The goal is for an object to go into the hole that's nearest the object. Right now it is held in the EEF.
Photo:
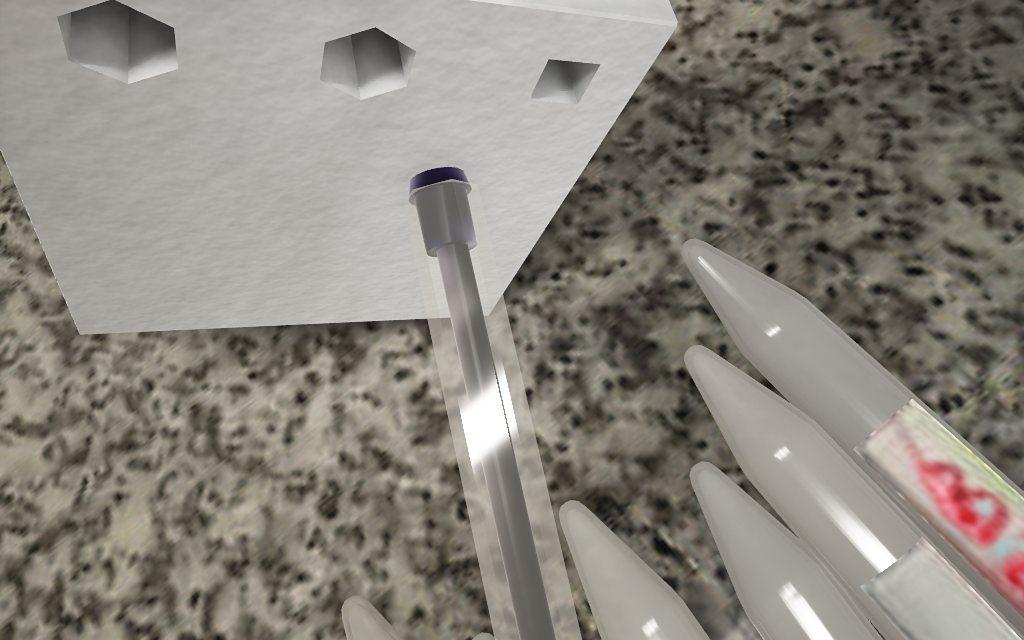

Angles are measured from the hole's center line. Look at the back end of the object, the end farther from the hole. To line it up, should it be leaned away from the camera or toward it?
Toward it

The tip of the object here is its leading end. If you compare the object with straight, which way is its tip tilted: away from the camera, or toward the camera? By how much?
Toward the camera, 14 degrees

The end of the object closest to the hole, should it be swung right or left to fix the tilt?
It should be swung right.

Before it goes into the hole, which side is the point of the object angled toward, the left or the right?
It's angled toward the left.

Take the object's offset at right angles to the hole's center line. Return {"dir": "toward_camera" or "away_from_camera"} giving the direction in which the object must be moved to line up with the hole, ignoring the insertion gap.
{"dir": "away_from_camera"}
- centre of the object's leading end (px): [436, 177]
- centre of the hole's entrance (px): [367, 65]
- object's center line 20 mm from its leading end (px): [477, 361]
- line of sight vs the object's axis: 69°
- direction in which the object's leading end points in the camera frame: [-0.22, -0.96, 0.16]
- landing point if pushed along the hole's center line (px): [412, 54]
